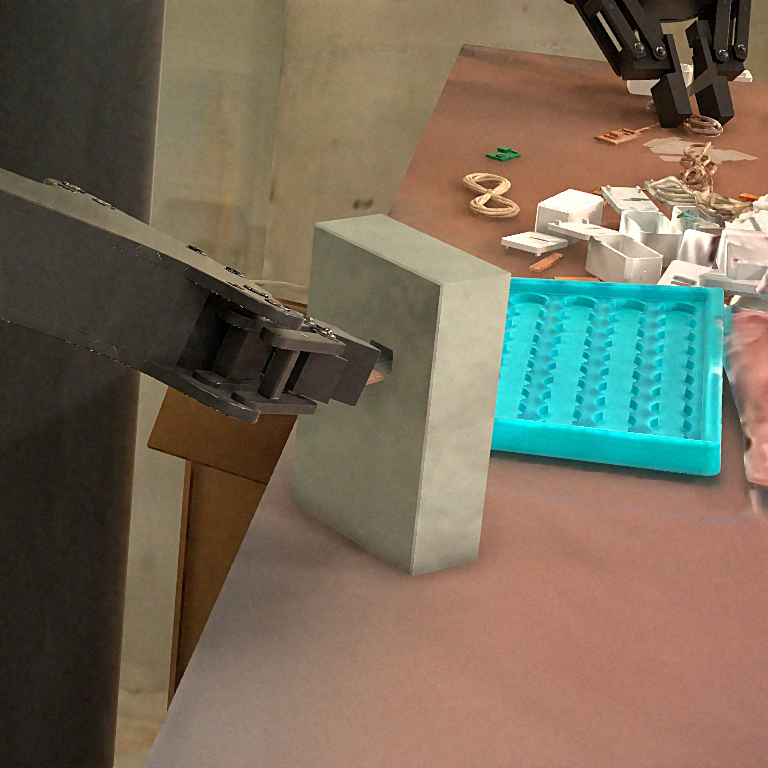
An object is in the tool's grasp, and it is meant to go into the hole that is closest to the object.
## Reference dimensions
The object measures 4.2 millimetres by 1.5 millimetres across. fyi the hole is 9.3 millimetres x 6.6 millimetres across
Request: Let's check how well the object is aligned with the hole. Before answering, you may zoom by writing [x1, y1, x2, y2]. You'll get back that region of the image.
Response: [320, 310, 450, 440]
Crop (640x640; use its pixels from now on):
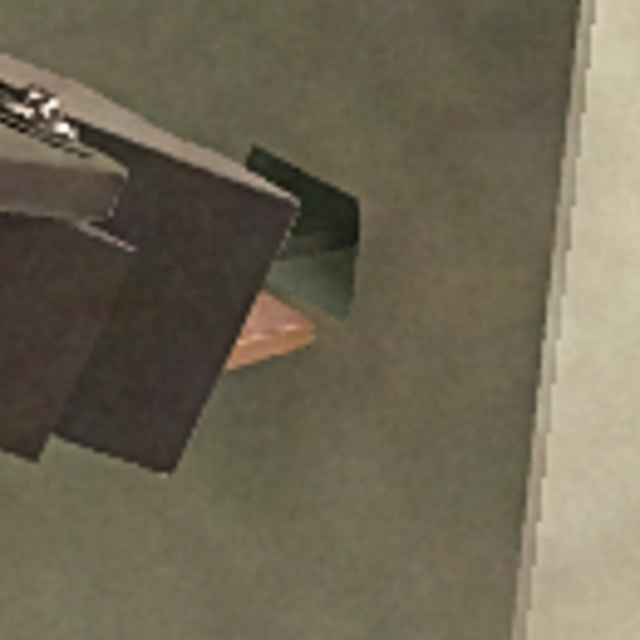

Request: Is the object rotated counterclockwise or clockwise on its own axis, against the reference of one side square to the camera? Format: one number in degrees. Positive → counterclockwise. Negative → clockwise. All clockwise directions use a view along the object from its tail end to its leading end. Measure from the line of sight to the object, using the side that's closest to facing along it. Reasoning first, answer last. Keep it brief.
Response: Across its leading end, its midline runs from [288, 331] to [289, 304]
Square to the camera, that would run from [293, 332] to [284, 303]
So it's rolled about 31° clockwise
=> -31

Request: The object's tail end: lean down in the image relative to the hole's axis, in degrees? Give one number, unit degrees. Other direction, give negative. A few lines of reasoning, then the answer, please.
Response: Leading end at [289, 318]
10 mm back along its center line: [128, 364]
If it were straight, that would be at [130, 347]
The difference has a component of 16.3 px down in the image
At about 20.26 px/mm, that's 16.3 / 20.26 = 0.8 mm
Its tail end leans asin(0.8 / 10) = 5° that way, so its leading end points up in the image
=> 5

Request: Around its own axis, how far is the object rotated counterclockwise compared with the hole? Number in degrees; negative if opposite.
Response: -2
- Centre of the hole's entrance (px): [299, 233]
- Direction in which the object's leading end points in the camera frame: [0.79, -0.23, 0.57]
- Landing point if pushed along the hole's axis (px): [310, 314]
